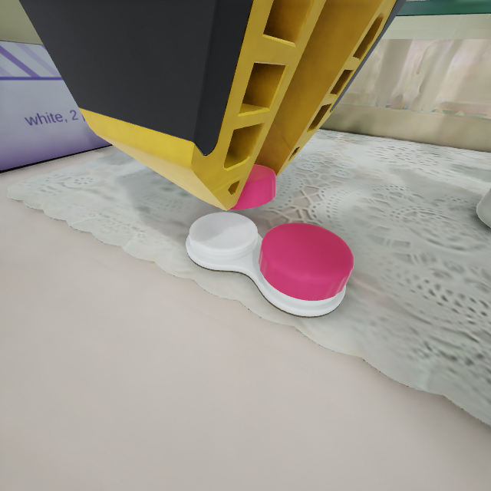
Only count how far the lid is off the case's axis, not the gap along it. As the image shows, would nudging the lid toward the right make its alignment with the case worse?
Yes
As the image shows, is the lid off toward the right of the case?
Yes
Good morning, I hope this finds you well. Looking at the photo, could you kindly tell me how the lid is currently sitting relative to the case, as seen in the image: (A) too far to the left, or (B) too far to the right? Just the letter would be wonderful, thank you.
B
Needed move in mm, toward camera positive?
12.4 mm
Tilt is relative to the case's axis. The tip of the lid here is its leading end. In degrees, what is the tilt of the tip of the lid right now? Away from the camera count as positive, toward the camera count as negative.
-4.3°
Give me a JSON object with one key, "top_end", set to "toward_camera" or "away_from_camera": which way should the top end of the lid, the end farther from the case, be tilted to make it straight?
{"top_end": "toward_camera"}
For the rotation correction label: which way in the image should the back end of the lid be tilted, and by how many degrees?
Right, 6.0°
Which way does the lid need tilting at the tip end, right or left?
Left
